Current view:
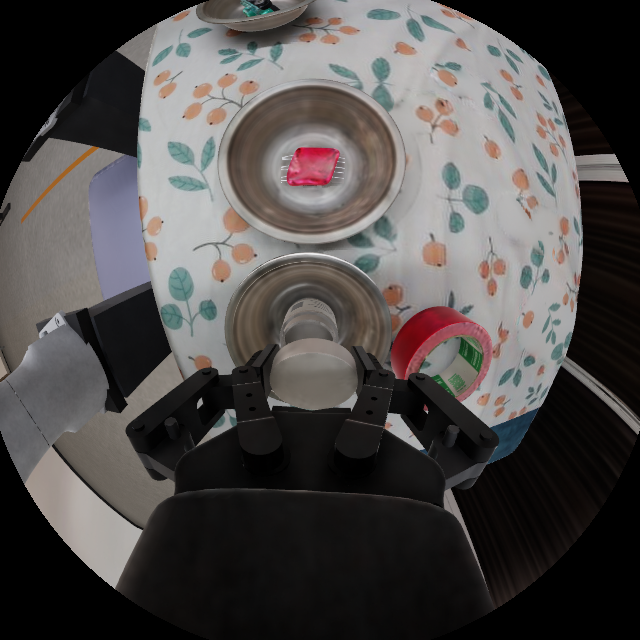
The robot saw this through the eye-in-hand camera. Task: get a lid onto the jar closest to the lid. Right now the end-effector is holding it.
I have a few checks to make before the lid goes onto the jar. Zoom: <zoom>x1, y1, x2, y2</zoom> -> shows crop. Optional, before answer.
<zoom>240, 300, 380, 440</zoom>
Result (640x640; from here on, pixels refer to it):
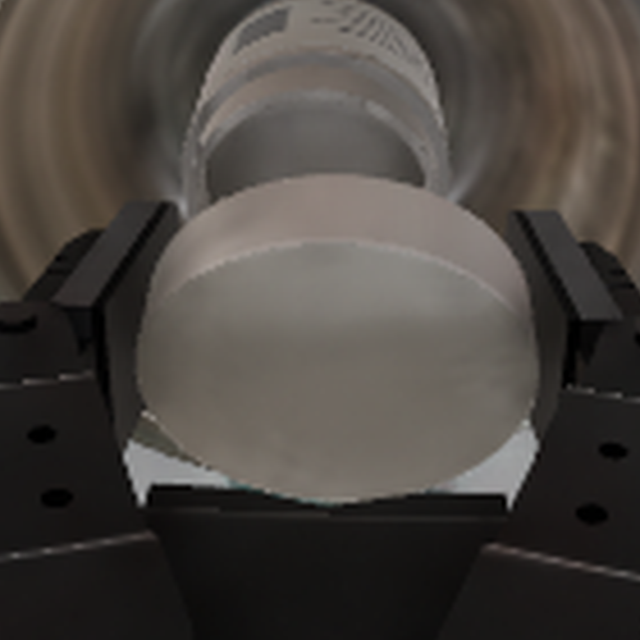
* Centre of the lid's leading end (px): [338, 322]
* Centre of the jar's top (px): [313, 208]
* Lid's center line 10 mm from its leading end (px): [336, 378]
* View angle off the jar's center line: 28 deg
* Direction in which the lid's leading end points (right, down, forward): [0.01, -0.56, 0.83]
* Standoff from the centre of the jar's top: 39 mm
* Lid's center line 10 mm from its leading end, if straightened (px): [338, 365]
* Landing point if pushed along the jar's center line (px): [341, 191]

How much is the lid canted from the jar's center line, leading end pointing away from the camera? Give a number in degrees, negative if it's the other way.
-13

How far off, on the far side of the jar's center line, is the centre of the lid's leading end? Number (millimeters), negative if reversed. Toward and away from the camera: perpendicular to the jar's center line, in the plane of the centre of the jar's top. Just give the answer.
-3

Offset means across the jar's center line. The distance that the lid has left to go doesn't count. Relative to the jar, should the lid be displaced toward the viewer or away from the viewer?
Away from the viewer

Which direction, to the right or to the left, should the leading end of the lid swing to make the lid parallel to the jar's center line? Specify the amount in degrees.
0 deg

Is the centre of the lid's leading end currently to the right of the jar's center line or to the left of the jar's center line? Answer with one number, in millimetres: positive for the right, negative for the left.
5

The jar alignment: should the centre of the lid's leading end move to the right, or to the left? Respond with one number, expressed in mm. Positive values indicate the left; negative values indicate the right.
5
